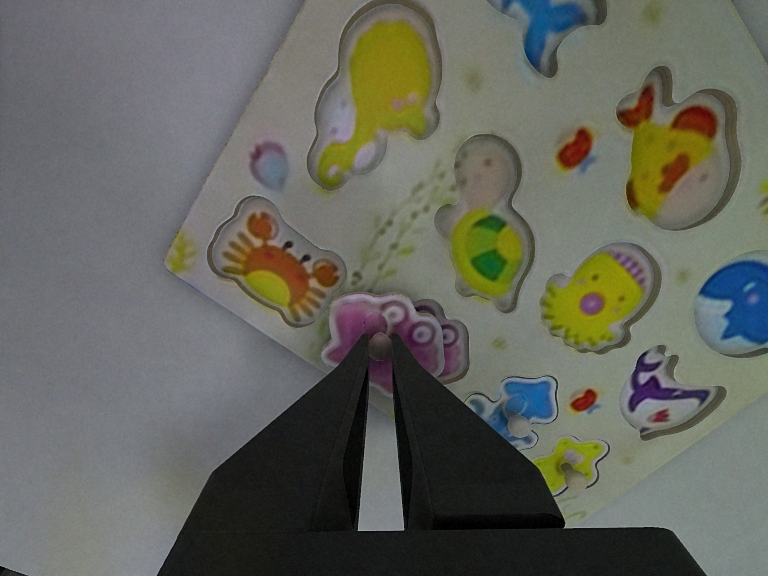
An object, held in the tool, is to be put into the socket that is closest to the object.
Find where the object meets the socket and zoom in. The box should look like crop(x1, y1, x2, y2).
crop(200, 150, 540, 490)
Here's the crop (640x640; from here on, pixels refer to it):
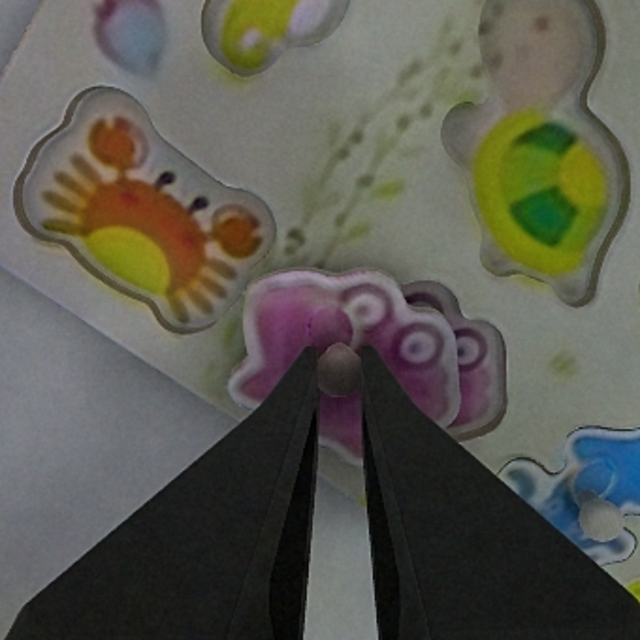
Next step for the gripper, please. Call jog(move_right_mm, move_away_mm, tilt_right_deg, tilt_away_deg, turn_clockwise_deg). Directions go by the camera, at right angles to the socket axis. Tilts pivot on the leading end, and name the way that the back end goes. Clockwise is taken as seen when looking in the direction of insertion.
jog(14.6, 7.8, 0, 0, 0)
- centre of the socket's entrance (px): (402, 371)
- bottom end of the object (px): (346, 360)
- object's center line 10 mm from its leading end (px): (348, 381)
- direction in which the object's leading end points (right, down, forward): [-0.03, -0.29, 0.96]
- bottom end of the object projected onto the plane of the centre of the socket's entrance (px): (346, 354)
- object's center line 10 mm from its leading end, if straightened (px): (347, 381)
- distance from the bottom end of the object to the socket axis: 17 mm
